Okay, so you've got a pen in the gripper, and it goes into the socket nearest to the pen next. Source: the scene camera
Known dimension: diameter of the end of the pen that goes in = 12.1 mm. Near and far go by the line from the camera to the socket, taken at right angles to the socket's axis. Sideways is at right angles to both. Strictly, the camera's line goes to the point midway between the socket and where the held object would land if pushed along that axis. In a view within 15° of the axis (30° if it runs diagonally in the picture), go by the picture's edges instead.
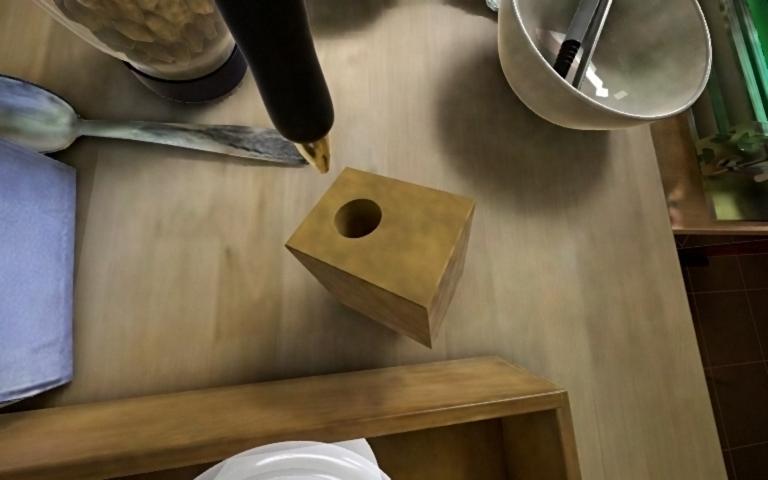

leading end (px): (323, 169)
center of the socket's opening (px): (357, 217)
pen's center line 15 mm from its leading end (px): (305, 121)
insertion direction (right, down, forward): [0.18, 0.53, 0.83]
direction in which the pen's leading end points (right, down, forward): [0.02, 0.40, 0.91]
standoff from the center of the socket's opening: 20.7 mm
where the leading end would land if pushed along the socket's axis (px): (347, 218)
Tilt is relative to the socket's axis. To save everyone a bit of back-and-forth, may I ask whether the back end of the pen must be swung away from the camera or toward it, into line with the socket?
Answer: Away
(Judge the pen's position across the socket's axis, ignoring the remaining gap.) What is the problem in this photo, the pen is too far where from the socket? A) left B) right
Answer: A
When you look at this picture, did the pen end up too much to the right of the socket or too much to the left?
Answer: left
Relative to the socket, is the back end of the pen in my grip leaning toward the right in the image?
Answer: Yes
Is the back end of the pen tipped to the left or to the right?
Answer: right
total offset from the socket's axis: 3.3 mm
